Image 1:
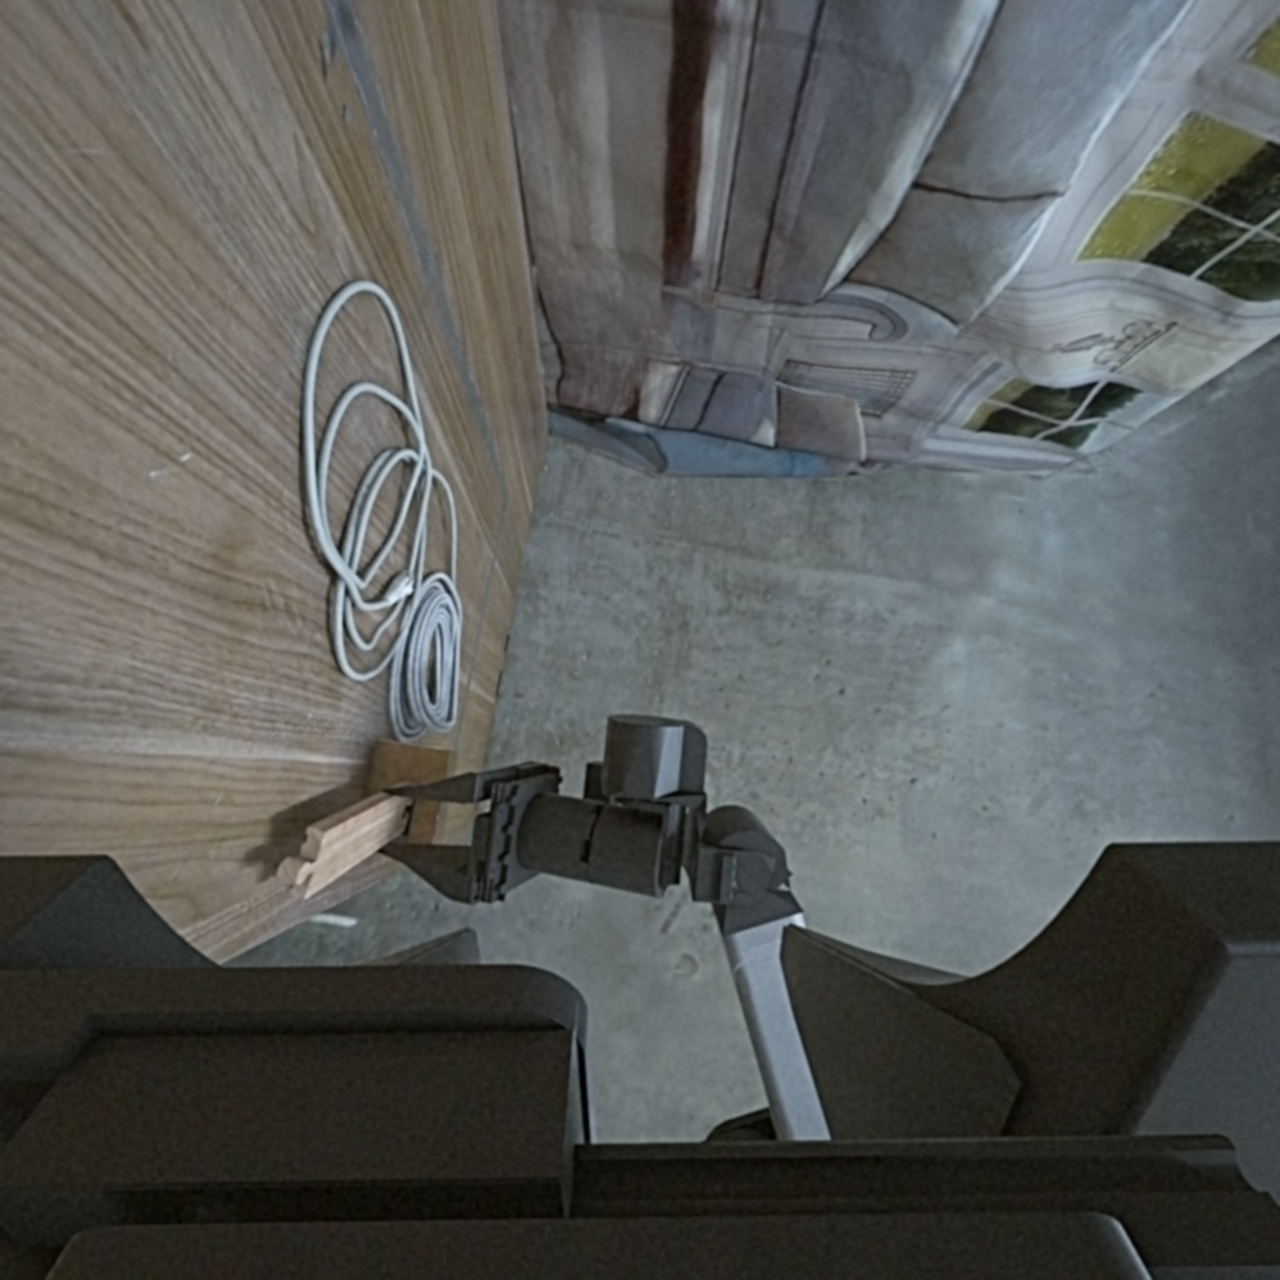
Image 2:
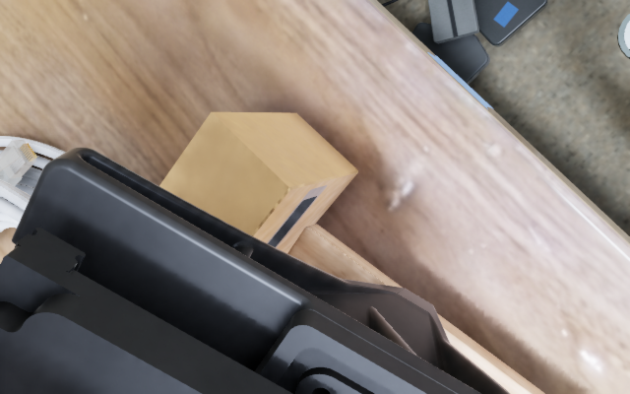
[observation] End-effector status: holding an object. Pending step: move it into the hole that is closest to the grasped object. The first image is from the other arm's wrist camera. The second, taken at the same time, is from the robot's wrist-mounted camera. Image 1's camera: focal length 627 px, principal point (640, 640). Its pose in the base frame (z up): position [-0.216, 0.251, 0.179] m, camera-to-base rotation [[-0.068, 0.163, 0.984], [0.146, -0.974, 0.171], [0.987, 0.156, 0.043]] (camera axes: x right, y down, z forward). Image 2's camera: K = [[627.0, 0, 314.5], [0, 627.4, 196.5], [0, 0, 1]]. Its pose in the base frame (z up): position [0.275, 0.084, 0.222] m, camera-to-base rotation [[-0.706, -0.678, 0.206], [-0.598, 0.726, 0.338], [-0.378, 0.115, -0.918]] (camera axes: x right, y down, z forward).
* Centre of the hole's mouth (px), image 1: (404, 812)
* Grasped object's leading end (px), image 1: (404, 805)
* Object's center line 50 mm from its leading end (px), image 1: (378, 820)
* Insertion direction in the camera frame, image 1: [-0.07, 0.16, 0.98]
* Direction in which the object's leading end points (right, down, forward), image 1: [-0.01, 0.05, 1.00]
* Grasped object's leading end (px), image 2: (279, 270)
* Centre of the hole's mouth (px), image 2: (275, 240)
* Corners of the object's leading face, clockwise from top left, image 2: (305, 225), (315, 222), (255, 311), (242, 319)
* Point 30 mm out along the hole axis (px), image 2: (339, 304)
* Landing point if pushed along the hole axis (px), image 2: (263, 254)
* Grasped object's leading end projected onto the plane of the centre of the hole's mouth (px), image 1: (407, 804)
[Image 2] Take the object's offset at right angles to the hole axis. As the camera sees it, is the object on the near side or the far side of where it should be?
the far side
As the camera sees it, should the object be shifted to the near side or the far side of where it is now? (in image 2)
the near side
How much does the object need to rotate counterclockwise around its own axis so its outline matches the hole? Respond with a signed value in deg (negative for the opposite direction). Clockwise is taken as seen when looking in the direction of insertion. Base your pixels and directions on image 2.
7
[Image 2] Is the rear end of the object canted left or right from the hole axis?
Right
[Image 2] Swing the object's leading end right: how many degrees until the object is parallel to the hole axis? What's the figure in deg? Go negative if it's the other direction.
7
